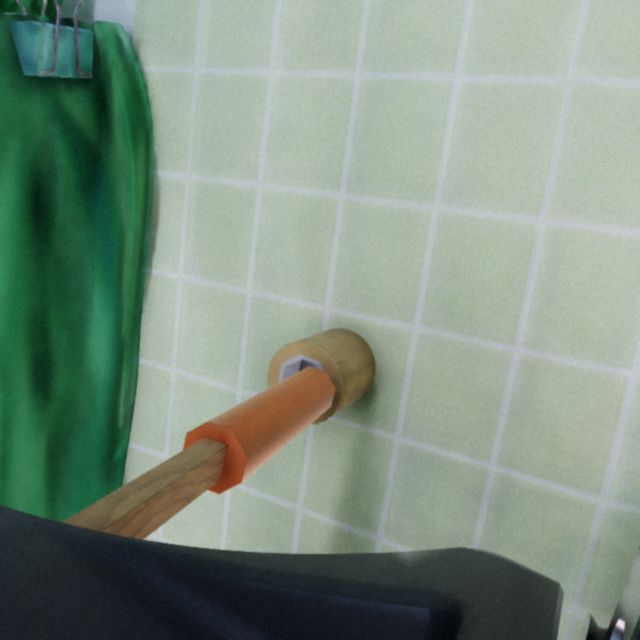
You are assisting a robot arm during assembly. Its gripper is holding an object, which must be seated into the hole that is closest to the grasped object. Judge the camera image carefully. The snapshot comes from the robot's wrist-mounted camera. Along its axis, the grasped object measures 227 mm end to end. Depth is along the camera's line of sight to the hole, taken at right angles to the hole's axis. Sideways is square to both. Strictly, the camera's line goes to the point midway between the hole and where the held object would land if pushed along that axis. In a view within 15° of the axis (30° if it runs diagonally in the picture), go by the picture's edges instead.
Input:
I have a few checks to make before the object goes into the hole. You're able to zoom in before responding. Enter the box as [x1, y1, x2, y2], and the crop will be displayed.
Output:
[170, 290, 400, 520]
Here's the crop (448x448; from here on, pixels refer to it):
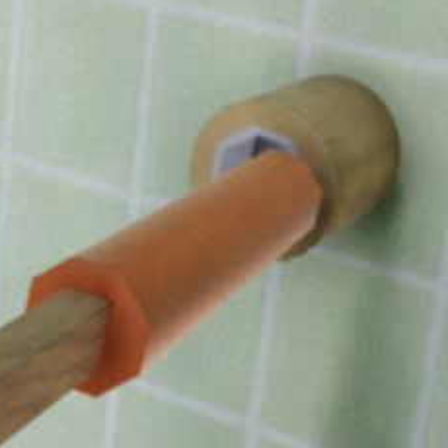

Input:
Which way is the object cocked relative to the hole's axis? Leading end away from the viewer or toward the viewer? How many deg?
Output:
away, 9°
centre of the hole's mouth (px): (259, 182)
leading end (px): (277, 195)

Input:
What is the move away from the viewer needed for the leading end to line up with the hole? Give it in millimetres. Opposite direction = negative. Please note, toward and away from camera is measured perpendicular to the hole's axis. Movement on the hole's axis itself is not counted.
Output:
8
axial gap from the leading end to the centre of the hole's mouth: 9 mm
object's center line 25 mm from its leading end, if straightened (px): (207, 233)
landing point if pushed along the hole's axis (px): (299, 183)
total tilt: 9°
